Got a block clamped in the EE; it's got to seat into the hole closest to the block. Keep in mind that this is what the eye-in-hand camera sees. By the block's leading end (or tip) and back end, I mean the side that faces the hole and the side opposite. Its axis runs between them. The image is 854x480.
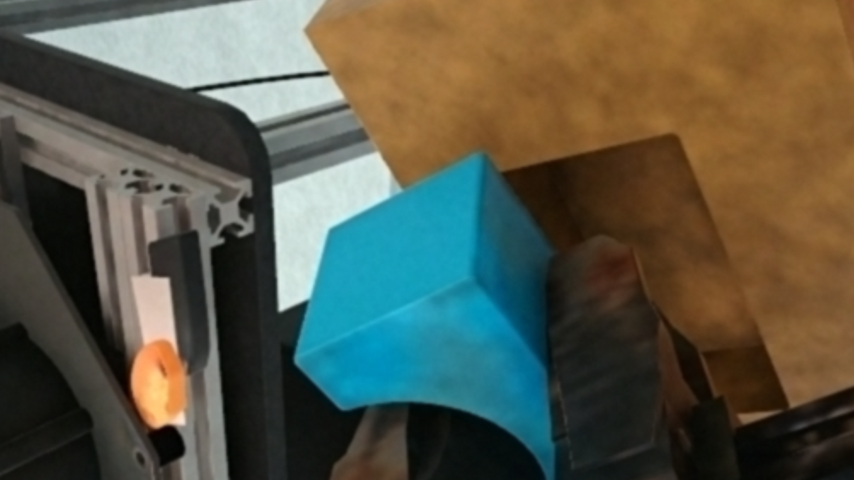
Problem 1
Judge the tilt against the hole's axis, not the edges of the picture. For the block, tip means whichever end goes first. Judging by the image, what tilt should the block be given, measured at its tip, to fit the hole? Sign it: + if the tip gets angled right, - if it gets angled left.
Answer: 12°

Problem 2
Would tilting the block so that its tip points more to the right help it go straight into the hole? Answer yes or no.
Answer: yes

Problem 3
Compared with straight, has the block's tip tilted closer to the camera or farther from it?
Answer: Farther from the camera.

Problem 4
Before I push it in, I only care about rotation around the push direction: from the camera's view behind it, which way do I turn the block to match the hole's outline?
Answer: Clockwise

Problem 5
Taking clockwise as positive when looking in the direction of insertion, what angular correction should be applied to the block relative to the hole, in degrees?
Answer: 6°

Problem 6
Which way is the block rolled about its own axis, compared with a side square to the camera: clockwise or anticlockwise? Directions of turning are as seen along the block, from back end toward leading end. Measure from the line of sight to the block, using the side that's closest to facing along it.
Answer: anticlockwise

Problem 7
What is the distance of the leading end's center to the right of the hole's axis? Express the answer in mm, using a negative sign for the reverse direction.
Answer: -22.1
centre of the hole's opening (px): (650, 297)
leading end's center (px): (507, 322)
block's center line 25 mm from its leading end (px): (503, 436)
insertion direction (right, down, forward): [0.28, -0.68, 0.68]
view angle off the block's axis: 42°
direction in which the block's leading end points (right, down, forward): [0.05, -0.63, 0.77]

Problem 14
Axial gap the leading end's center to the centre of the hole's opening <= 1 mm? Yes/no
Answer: no
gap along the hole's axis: 14.4 mm
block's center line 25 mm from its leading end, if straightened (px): (464, 441)
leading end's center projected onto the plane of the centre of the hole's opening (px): (527, 264)
